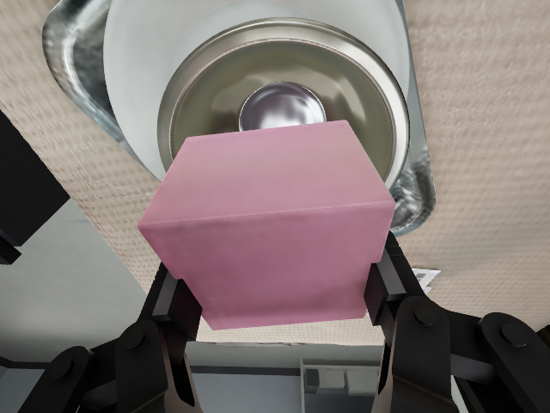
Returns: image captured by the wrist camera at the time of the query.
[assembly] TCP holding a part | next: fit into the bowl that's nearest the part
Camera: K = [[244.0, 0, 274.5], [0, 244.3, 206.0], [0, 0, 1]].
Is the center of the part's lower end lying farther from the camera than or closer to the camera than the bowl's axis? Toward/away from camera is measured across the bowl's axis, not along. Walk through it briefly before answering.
Leading end at (275,190), bowl at (280,169)
Gap along the axis ≈ 14.5 mm
Pushed straight in, it lands at (276,174)
Its miss has a component of 5.3 px farther from the camera
Scale that way ≈ 1.45 px/mm
Offset = 5.3 / 1.45 = 3.7 mm
Answer: Farther

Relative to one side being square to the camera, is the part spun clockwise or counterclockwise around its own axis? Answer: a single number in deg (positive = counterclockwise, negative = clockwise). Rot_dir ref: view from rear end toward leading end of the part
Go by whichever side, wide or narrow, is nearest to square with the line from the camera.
6

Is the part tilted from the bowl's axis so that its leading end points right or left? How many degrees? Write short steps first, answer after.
Leading end at (275,190)
50 mm back along its center line: (277,270)
If it were straight, that would be at (270,271)
The difference has a component of 7.2 px right
At about 2.61 px/mm, that's 7.2 / 2.61 = 2.8 mm
Its rear end leans asin(2.8 / 50) = 3° that way, so its leading end points left
Answer: Left, 3°

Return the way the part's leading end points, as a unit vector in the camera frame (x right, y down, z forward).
[-0.02, -0.66, 0.75]

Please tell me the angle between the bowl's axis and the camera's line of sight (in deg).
34°

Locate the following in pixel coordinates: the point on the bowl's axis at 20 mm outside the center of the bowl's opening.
(280,191)

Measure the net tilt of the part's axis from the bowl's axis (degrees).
3°
